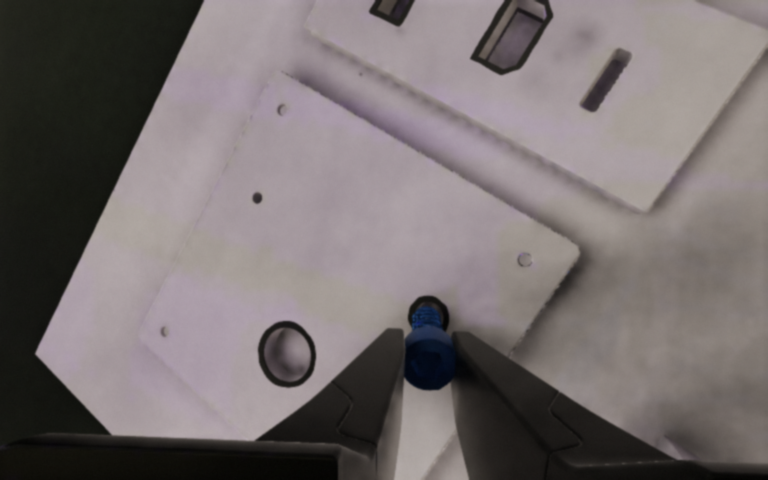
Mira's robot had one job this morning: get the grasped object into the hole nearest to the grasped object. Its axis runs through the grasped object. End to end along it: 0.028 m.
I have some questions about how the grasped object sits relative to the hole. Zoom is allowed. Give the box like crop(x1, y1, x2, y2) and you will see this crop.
crop(370, 280, 470, 380)
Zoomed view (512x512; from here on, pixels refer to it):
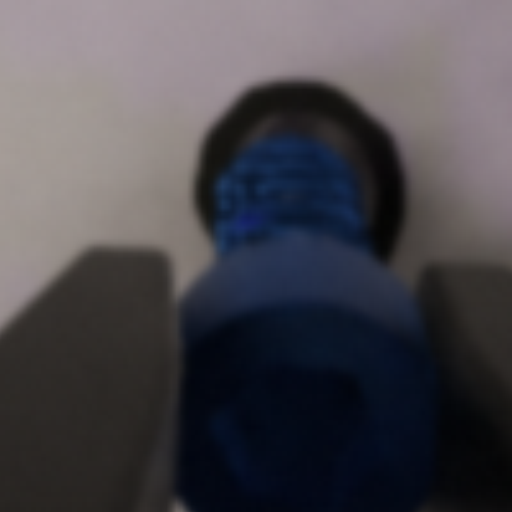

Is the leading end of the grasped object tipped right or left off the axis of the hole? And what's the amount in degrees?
left, 14°

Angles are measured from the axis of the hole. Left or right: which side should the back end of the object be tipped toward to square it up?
Left

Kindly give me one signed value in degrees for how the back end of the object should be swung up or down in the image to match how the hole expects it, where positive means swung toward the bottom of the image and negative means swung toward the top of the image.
-12°

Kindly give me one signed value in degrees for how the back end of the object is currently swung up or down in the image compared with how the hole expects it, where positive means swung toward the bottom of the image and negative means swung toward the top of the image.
+12°

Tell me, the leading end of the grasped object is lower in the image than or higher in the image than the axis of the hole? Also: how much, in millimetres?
lower, 0.2 mm

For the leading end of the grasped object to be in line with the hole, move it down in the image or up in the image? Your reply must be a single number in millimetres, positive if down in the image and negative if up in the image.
-0.2
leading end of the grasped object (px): [289, 201]
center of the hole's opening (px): [298, 191]
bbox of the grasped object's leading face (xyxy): [216, 132, 362, 269]
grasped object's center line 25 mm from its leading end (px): [301, 409]
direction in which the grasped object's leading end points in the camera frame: [0.07, -0.20, 0.98]
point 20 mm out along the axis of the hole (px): [208, 257]
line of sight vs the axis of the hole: 16°
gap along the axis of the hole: 2.0 mm
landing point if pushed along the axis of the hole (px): [296, 195]
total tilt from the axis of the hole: 18°
